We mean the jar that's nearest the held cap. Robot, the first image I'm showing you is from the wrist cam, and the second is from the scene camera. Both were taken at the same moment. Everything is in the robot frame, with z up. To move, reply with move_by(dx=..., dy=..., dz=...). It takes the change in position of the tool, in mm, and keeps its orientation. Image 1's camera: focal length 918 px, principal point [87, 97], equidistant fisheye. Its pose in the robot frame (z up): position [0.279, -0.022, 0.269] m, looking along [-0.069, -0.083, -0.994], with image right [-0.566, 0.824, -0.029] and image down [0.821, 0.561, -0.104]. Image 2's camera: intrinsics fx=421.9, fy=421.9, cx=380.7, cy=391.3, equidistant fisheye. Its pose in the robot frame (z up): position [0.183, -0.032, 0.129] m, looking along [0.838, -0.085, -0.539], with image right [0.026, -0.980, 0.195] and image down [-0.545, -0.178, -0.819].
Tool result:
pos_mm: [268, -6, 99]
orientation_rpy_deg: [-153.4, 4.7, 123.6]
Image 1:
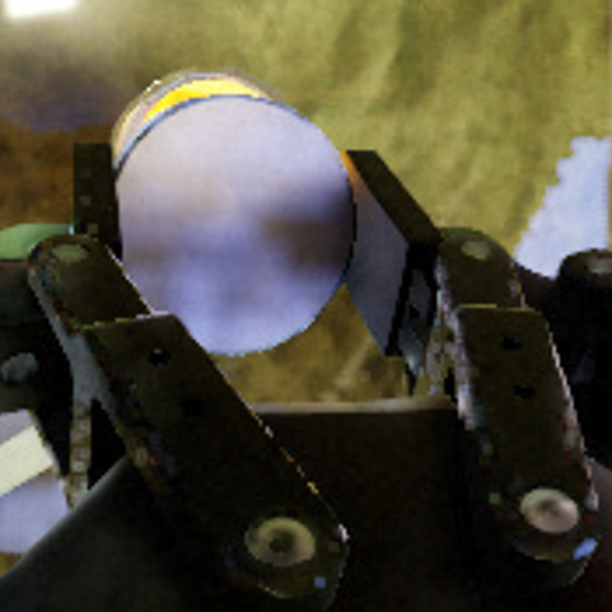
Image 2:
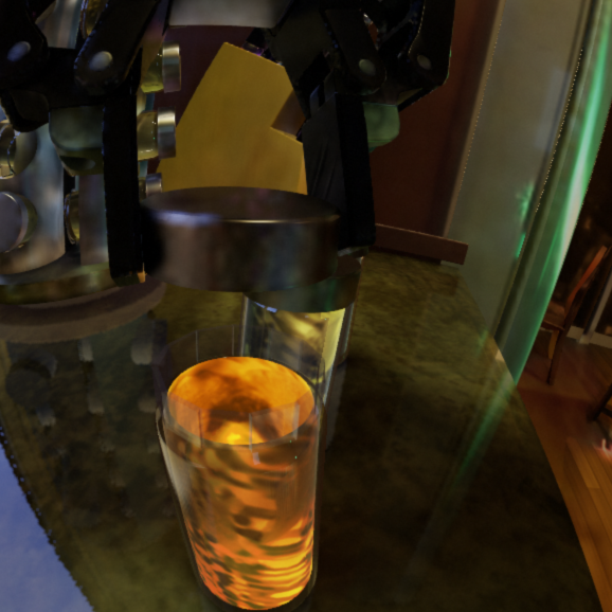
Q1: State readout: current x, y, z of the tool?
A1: [268, -6, 99]

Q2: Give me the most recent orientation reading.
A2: [-153.4, 4.7, 123.6]
